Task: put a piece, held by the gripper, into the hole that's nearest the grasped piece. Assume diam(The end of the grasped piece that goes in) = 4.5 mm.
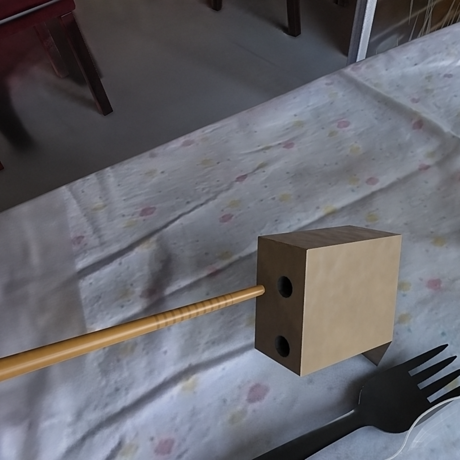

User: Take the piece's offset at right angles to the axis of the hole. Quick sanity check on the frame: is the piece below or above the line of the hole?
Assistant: Above
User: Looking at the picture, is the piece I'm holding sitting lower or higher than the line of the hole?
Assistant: higher
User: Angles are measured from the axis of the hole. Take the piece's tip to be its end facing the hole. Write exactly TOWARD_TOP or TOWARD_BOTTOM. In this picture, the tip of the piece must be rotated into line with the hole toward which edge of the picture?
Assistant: TOWARD_BOTTOM
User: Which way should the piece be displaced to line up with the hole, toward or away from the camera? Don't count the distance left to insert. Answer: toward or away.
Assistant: away
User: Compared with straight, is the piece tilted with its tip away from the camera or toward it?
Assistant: It's tilted with its tip toward the camera.
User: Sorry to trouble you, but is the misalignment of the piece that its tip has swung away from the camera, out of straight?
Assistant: No
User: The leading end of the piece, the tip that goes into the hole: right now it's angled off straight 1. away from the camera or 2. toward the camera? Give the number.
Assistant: 2
